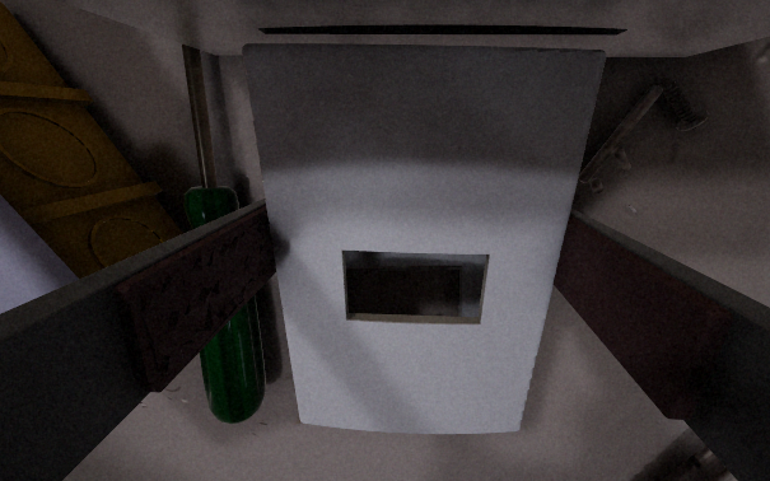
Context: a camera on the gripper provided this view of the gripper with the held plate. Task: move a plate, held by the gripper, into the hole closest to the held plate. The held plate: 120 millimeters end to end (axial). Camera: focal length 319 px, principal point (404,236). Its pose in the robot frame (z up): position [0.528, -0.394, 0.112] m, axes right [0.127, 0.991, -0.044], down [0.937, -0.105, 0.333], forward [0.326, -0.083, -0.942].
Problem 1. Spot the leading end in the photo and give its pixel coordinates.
(422,46)
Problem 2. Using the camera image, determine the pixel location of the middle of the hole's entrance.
(440,29)
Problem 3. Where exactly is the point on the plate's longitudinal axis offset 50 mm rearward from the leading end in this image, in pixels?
(415,253)
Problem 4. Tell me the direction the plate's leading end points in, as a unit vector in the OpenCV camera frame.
[0.02, -0.92, -0.39]
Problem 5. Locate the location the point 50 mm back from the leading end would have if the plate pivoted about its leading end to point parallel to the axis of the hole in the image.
(417,257)
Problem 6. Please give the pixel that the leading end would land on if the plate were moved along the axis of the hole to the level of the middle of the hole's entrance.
(423,26)
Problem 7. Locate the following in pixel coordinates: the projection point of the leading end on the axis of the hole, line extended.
(439,48)
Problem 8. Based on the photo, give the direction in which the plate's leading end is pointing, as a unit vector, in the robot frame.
[-0.99, 0.15, 0.06]
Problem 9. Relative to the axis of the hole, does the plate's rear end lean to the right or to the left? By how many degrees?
left, 1 deg
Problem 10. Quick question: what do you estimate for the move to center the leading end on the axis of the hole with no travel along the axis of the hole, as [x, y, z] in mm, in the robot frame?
[0.5, 3.8, -2.3]
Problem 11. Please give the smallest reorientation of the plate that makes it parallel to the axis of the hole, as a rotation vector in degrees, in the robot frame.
[0, -3, 1]
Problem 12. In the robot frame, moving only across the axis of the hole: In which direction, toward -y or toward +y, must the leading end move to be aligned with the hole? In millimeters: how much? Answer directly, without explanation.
+y, 3.8 mm
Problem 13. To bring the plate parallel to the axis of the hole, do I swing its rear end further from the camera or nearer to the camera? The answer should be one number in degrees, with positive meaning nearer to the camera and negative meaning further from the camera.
+3
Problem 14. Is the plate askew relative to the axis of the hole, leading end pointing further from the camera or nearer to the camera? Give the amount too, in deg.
nearer, 3 deg
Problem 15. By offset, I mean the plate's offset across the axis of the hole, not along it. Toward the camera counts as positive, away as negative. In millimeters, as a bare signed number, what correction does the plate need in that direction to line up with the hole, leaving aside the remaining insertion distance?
-2.4
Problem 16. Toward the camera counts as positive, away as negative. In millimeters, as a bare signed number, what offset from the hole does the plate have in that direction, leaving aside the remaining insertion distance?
2.4
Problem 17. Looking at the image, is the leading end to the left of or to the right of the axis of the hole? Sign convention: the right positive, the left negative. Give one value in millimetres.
-3.7
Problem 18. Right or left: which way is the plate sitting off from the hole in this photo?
left
